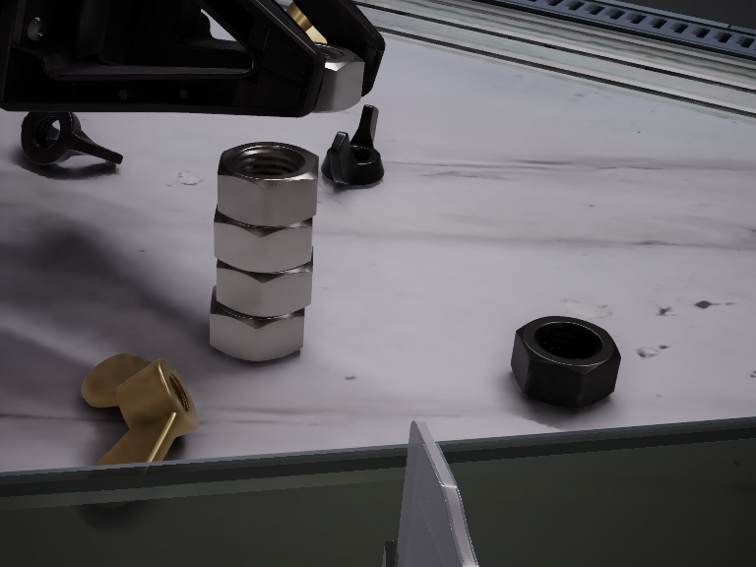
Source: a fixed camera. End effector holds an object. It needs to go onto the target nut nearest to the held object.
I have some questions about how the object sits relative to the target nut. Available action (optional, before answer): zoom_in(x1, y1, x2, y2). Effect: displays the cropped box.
zoom_in(190, 50, 440, 300)
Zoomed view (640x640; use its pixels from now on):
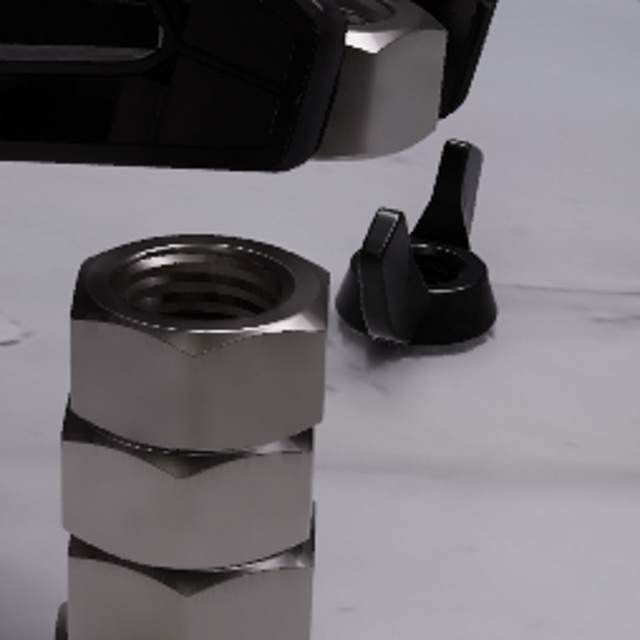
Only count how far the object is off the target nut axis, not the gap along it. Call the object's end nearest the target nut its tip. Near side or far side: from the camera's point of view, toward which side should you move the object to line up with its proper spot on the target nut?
Near side
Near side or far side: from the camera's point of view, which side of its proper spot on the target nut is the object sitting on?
Far side
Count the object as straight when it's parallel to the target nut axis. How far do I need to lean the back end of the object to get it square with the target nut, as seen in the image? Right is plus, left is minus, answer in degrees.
-2°
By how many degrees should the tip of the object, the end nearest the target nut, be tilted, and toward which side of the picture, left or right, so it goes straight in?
2° to the right
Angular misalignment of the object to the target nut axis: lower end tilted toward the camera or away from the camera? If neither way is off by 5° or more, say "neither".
toward
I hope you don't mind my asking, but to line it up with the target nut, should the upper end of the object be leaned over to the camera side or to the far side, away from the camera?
Camera side
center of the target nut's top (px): (206, 279)
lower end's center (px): (294, 128)
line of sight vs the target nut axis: 66°
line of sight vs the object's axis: 75°
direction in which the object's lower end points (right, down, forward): [-0.11, 0.91, 0.40]
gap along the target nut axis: 11 mm
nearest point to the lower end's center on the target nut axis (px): (209, 170)
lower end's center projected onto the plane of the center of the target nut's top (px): (290, 234)
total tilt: 7°
